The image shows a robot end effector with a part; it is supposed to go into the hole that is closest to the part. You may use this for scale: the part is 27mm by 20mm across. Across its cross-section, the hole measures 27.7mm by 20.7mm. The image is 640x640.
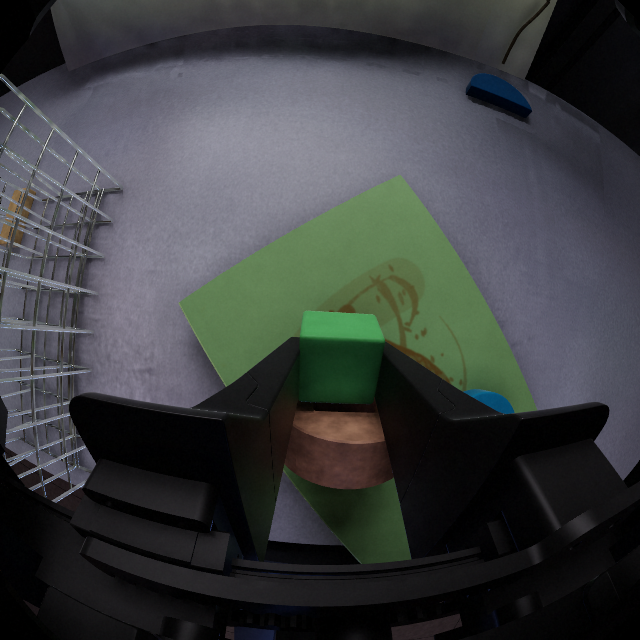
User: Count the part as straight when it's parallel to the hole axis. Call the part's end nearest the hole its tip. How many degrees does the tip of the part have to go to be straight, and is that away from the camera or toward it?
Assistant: 11°, toward the camera

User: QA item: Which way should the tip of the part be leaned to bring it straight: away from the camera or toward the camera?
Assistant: The tip should be leaned 11° toward the camera.

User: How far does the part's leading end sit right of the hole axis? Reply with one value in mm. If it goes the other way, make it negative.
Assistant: -6

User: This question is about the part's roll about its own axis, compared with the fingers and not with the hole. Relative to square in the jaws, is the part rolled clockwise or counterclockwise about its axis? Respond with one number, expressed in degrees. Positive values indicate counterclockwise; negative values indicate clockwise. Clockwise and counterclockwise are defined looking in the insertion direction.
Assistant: -1

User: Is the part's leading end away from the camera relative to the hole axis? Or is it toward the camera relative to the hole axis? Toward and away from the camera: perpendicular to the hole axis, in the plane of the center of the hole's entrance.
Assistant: toward

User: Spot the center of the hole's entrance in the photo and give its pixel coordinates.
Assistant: (348, 398)

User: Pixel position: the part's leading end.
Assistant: (334, 387)

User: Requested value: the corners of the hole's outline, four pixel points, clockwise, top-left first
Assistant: (313, 385), (377, 388), (387, 412), (313, 410)

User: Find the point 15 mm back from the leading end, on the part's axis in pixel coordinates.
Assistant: (338, 353)

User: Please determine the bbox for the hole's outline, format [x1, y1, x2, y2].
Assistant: [313, 385, 387, 412]

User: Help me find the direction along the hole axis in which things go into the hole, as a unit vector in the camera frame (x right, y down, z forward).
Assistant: [-0.06, 0.97, 0.24]

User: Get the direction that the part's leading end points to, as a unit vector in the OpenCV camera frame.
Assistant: [-0.06, 0.91, 0.42]

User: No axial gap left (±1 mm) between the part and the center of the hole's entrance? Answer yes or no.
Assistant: no

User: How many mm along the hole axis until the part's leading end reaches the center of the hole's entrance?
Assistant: 6 mm

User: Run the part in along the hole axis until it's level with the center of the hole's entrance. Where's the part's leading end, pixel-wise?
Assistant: (333, 401)
